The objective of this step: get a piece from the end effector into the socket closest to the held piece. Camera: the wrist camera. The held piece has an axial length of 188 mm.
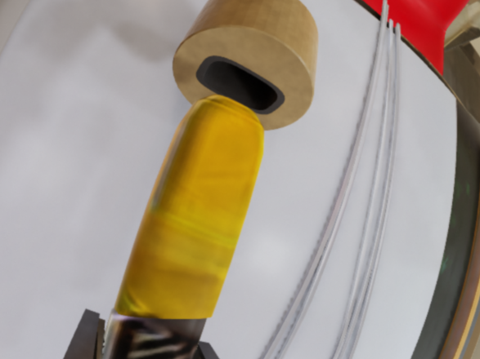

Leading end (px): (233, 103)
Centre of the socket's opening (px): (240, 86)
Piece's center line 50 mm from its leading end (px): (186, 249)
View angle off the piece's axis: 58°
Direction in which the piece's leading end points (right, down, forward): [0.29, -0.90, 0.33]
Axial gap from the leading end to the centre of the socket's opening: 18.0 mm
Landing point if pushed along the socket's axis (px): (245, 69)

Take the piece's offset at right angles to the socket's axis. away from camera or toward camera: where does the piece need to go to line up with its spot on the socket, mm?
away from camera, 10.3 mm

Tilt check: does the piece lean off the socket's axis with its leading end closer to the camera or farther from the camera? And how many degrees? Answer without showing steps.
Closer, 8°

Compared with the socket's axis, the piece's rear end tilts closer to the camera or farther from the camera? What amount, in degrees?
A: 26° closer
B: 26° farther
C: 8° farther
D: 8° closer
C
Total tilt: 8°
